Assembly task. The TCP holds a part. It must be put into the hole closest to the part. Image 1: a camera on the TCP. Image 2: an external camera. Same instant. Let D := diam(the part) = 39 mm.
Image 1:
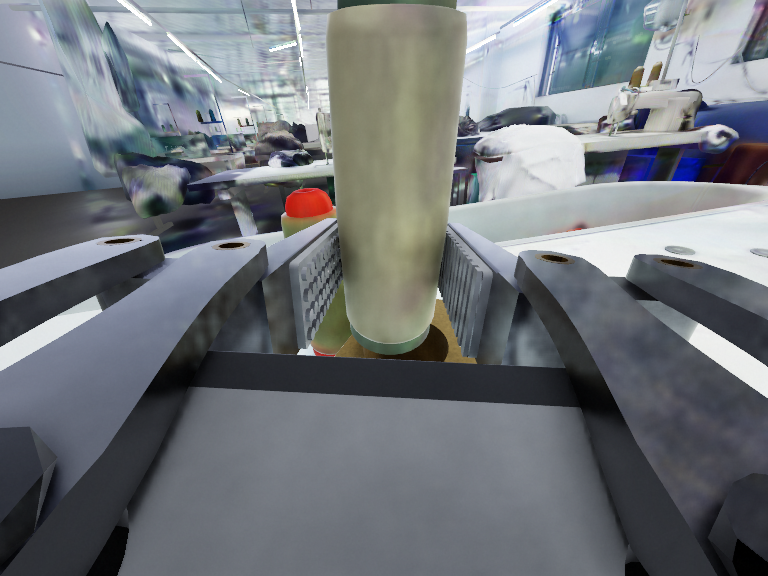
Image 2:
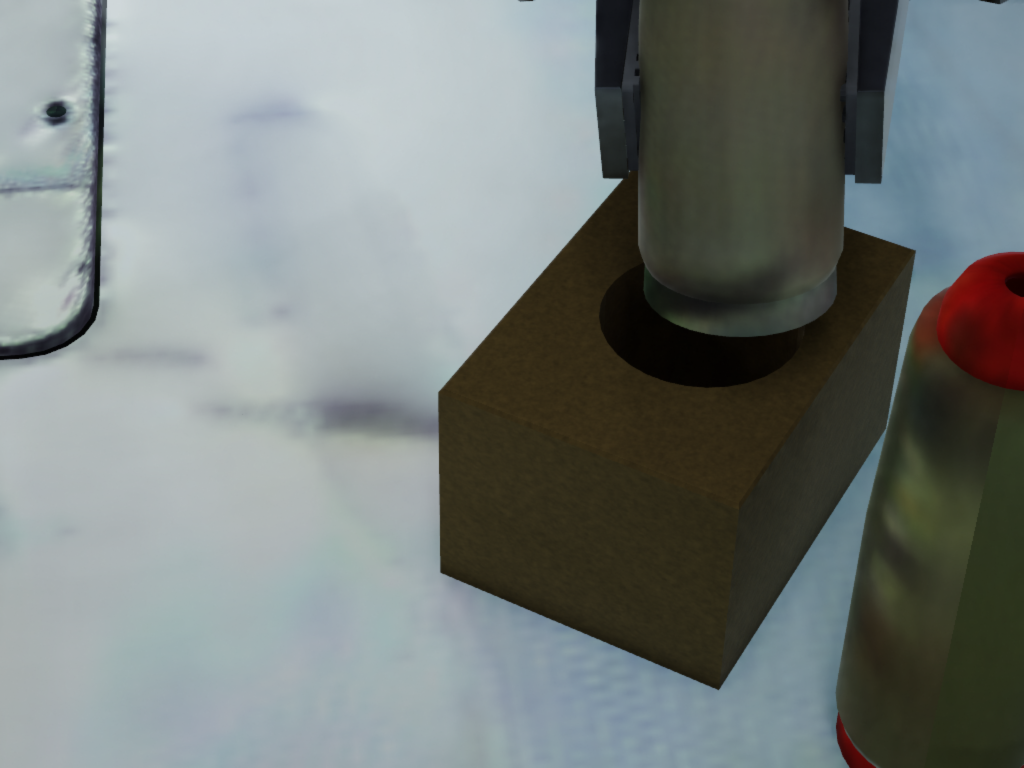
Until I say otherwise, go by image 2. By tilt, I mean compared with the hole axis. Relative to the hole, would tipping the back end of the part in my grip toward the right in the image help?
Yes
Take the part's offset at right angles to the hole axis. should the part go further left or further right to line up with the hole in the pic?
further left
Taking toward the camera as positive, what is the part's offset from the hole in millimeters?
3.1 mm
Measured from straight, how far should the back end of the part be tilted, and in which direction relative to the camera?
9°, toward the camera
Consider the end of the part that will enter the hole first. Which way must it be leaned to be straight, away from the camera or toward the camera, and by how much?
Away from the camera, 9°
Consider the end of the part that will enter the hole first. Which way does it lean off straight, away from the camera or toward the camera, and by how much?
Toward the camera, 9°
